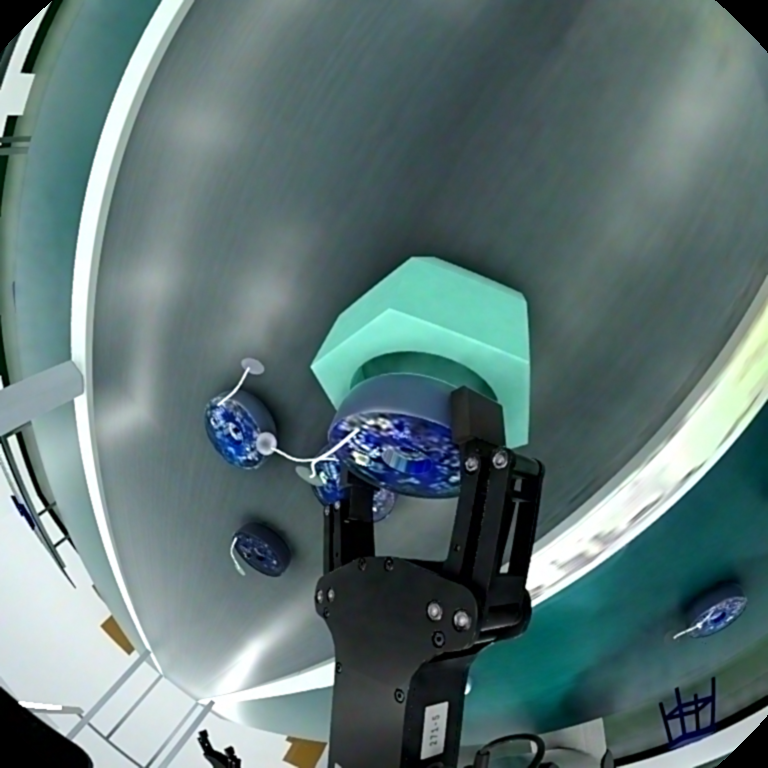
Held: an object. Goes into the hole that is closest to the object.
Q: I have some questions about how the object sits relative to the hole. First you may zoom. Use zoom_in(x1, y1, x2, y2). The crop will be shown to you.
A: zoom_in(300, 270, 560, 530)
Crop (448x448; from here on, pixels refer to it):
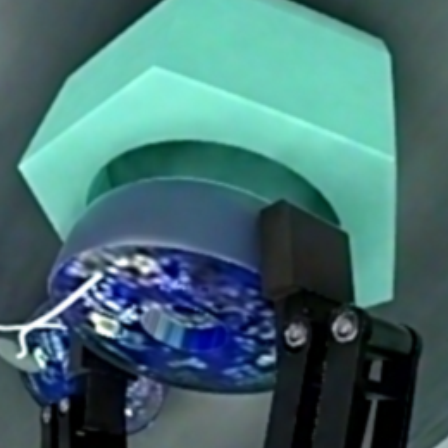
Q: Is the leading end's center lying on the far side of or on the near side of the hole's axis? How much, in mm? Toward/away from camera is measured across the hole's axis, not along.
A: 0.0 mm
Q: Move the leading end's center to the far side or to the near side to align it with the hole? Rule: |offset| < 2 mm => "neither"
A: neither
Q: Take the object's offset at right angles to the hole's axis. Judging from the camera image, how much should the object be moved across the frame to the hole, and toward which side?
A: 0.7 mm toward the right
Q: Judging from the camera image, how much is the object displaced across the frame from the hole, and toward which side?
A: 0.7 mm toward the left
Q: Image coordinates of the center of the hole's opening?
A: x=211, y=237
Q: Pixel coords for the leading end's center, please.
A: x=202, y=261
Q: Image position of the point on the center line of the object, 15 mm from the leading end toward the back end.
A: x=188, y=313
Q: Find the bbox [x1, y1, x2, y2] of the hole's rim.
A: [86, 139, 344, 308]
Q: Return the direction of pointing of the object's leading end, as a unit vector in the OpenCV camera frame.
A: [0.27, -0.73, 0.63]
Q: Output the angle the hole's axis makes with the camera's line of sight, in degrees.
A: 53
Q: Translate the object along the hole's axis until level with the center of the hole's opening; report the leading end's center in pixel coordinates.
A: x=209, y=237
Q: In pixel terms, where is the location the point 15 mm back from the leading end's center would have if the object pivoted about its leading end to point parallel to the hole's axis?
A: x=188, y=313
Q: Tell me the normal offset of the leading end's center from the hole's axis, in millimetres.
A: 0.7
